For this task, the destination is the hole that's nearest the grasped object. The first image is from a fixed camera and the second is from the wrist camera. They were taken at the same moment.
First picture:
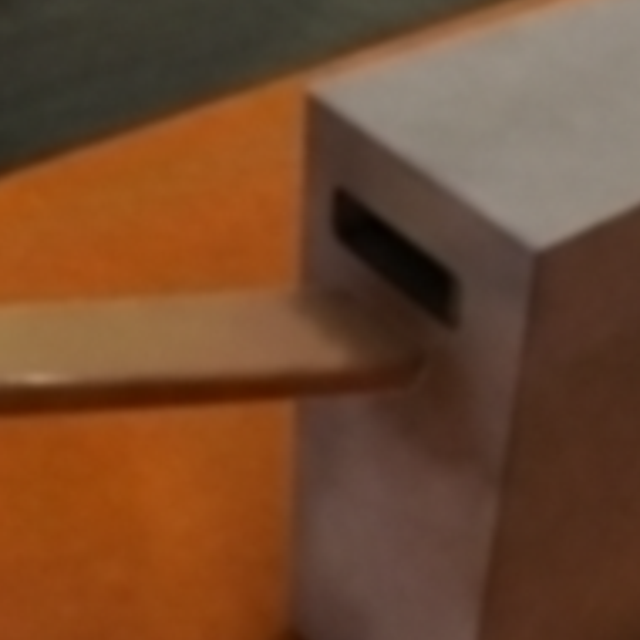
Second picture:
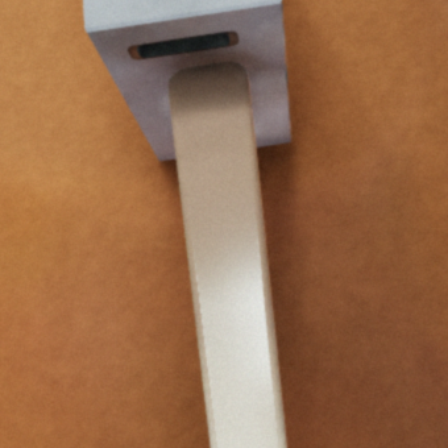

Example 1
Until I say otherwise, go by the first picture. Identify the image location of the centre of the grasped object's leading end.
[390, 335]
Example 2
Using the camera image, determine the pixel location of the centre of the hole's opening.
[394, 257]
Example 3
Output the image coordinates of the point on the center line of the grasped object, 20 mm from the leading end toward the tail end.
[187, 350]
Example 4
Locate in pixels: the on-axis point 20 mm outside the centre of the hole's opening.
[173, 350]
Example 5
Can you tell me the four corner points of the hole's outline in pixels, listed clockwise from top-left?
[342, 193], [452, 276], [447, 324], [340, 239]
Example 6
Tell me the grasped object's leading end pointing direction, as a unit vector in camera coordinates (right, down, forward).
[0.71, 0.04, 0.70]
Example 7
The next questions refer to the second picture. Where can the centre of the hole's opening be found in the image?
[183, 45]
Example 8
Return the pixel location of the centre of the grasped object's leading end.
[206, 69]
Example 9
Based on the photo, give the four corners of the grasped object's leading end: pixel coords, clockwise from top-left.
[168, 67], [242, 56], [244, 70], [172, 81]
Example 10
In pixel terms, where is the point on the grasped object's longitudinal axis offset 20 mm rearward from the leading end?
[219, 182]
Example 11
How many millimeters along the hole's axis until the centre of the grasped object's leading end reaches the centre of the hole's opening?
2 mm
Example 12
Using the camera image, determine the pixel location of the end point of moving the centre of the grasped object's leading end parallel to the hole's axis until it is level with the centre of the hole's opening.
[205, 56]
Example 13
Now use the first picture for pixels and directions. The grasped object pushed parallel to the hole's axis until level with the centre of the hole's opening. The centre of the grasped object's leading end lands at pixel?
[410, 326]
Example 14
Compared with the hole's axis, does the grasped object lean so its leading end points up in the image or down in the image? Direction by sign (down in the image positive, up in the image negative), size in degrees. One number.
14
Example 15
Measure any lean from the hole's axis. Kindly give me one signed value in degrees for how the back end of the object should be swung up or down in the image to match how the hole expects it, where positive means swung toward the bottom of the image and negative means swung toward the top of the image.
+14°
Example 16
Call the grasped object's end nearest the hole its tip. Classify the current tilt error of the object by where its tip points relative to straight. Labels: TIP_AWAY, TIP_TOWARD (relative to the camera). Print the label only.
TIP_AWAY
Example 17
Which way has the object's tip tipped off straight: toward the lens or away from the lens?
Away from the lens, by 16°.
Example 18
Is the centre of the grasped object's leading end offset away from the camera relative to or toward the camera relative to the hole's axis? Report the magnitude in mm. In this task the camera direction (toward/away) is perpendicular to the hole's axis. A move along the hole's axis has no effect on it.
2 mm away
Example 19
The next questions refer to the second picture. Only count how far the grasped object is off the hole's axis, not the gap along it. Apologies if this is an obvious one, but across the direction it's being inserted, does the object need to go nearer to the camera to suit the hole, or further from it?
nearer
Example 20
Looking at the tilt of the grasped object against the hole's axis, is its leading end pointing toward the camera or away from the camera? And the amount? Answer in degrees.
21° away
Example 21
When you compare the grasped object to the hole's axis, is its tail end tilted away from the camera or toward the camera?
Toward
